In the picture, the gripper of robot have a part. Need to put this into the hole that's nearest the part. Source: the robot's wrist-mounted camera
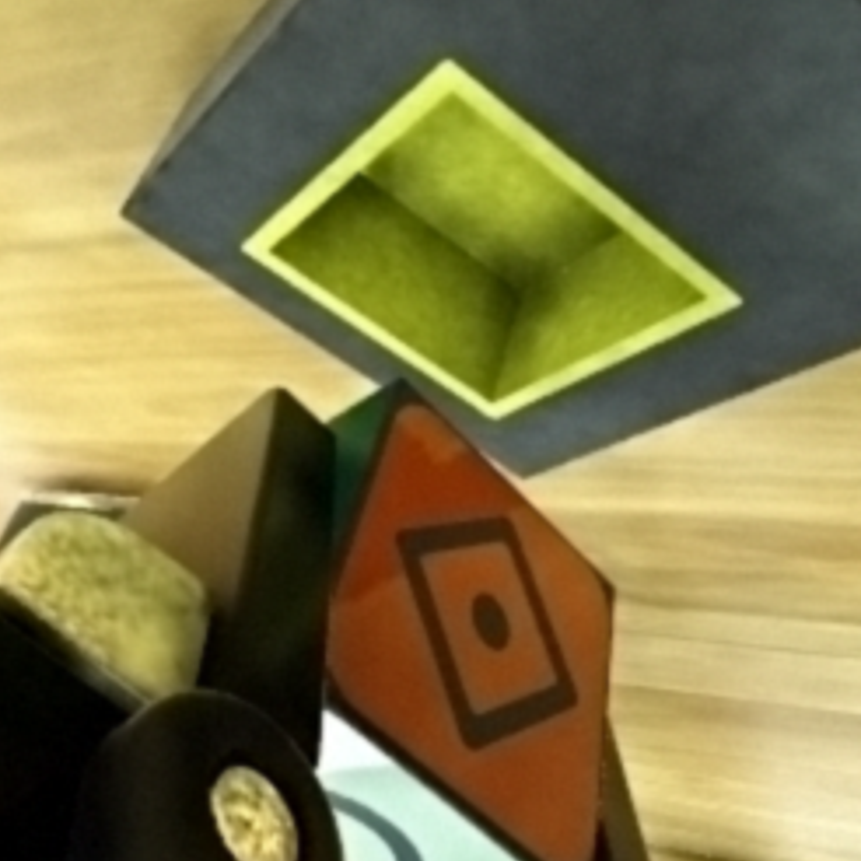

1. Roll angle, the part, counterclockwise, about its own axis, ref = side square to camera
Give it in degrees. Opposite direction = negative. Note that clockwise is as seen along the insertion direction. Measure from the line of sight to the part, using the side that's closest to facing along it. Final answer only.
-36
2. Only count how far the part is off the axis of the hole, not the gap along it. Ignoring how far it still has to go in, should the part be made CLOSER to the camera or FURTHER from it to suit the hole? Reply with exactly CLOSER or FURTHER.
CLOSER
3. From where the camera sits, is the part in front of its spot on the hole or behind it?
behind
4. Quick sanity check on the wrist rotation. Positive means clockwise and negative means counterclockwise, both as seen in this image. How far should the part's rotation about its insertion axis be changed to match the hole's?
-6°
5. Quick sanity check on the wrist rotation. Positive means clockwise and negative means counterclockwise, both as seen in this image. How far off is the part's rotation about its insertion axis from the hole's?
6°
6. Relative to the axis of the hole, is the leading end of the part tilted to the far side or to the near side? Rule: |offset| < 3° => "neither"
far side
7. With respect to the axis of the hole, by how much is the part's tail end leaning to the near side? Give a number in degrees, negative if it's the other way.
16
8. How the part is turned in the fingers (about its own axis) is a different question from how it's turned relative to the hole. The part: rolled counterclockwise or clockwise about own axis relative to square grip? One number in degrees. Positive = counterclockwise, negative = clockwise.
0
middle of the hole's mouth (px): (475, 273)
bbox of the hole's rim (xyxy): [267, 90, 709, 403]
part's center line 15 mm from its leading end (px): (355, 680)
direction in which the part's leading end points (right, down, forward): [0.21, -0.58, 0.79]
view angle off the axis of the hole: 50°
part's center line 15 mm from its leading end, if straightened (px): (347, 701)
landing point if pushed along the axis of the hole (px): (458, 333)
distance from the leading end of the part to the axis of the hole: 10.4 mm
